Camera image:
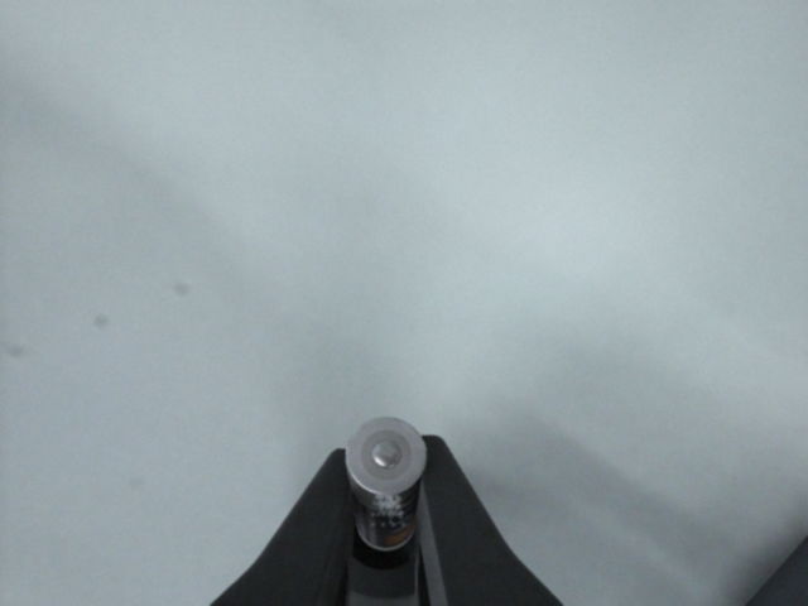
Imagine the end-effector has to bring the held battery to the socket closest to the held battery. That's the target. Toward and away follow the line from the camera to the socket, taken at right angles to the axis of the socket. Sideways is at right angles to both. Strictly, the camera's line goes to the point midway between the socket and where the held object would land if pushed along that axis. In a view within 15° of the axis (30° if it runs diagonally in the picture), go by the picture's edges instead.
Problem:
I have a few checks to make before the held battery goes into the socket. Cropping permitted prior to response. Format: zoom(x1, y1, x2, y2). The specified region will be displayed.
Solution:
zoom(230, 336, 500, 606)
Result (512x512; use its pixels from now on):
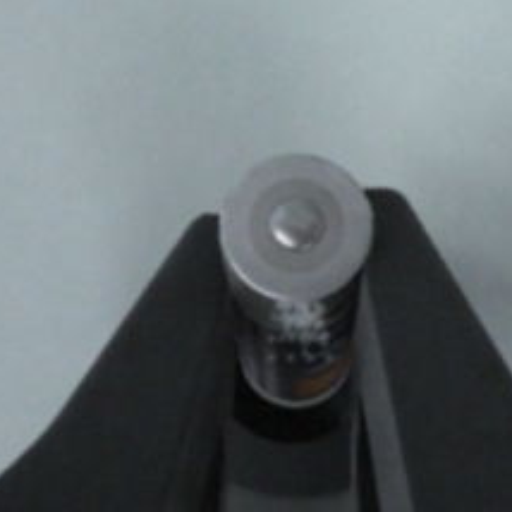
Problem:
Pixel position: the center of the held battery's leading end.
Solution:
[296, 351]
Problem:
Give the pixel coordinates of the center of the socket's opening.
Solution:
[287, 365]
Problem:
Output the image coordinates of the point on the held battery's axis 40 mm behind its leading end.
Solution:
[296, 237]
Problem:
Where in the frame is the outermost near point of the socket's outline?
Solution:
[257, 435]
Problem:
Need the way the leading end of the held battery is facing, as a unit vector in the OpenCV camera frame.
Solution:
[-0.02, 0.45, 0.89]
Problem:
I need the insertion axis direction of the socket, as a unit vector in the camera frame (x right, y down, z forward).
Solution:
[-0.22, 0.66, 0.72]
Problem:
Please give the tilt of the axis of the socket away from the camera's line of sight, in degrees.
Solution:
28°
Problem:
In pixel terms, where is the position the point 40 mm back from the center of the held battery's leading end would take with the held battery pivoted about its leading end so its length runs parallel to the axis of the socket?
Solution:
[405, 101]
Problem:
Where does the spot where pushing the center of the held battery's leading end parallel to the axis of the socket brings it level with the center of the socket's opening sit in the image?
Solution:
[290, 364]
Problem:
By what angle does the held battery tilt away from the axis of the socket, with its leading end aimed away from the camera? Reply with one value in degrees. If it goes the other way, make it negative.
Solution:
19
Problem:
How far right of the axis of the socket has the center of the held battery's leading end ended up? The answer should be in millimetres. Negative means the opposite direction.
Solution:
0
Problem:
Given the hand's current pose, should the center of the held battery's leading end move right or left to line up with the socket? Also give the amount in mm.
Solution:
0 mm
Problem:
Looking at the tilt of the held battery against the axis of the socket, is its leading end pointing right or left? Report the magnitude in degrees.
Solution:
right, 4°
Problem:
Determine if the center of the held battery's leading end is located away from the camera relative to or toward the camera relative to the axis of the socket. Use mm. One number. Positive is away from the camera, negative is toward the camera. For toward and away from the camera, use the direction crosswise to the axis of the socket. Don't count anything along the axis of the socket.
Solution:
0
